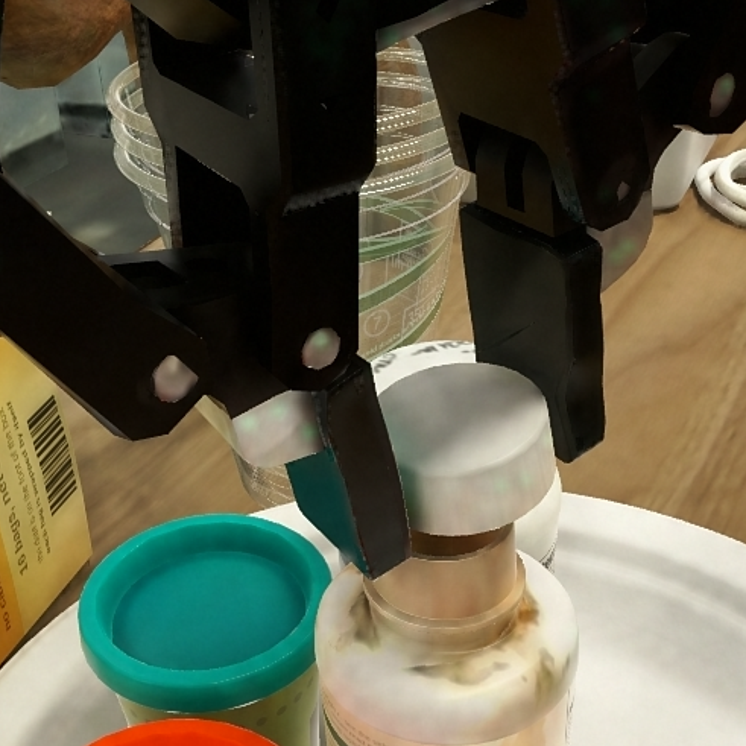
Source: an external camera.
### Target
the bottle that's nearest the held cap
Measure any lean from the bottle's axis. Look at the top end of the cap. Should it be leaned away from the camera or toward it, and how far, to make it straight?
Away from the camera, 5 degrees
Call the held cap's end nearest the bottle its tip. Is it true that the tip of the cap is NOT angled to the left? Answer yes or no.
yes
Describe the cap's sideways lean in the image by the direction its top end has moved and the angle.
Left, 7°
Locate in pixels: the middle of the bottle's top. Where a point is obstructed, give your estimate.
(442, 515)
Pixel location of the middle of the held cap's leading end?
(461, 474)
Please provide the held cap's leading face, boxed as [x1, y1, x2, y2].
[370, 418, 555, 537]
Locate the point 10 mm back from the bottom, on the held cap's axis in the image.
(453, 420)
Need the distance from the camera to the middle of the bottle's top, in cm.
17.7 cm
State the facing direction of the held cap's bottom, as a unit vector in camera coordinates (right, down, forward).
[0.22, 0.79, 0.57]
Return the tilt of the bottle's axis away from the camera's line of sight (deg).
53
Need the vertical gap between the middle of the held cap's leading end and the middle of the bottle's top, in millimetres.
7.8
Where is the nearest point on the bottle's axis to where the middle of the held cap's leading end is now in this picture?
(442, 473)
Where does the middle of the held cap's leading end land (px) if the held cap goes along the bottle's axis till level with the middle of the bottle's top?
(461, 516)
